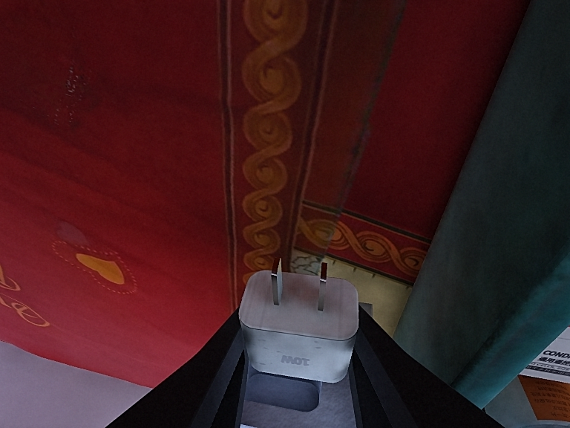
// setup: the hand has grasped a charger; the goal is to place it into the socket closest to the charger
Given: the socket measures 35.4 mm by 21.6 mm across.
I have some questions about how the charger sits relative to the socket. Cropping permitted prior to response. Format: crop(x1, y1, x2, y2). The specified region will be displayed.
crop(210, 188, 450, 428)
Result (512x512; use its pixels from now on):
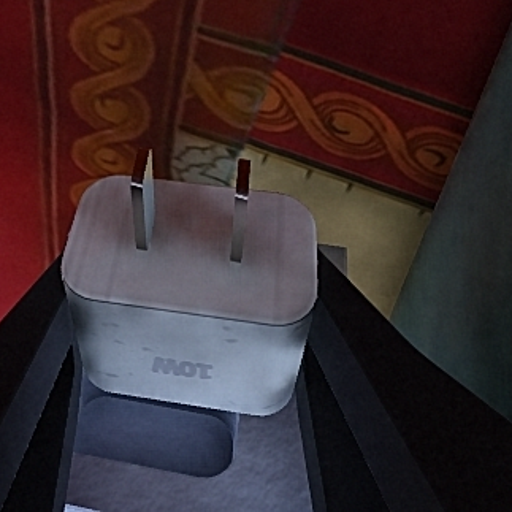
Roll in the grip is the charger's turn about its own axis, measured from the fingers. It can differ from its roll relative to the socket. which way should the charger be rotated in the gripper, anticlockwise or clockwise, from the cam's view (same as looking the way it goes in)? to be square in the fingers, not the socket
anticlockwise
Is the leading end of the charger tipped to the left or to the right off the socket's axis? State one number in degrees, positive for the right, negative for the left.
1
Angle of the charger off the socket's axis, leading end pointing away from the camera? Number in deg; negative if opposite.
1
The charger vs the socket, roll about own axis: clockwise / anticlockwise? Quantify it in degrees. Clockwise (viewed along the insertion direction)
Anticlockwise, 1 degree
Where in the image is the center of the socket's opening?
(146, 402)
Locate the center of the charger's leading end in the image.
(190, 342)
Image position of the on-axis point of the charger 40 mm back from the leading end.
(191, 199)
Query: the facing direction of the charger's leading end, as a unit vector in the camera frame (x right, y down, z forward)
[0.03, 0.75, 0.66]
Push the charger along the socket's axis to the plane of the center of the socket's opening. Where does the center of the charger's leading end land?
(188, 401)
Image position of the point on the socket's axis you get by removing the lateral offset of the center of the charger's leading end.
(142, 343)
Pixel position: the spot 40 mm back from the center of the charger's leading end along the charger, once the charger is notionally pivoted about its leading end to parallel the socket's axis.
(193, 192)
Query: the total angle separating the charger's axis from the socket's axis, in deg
1 degree
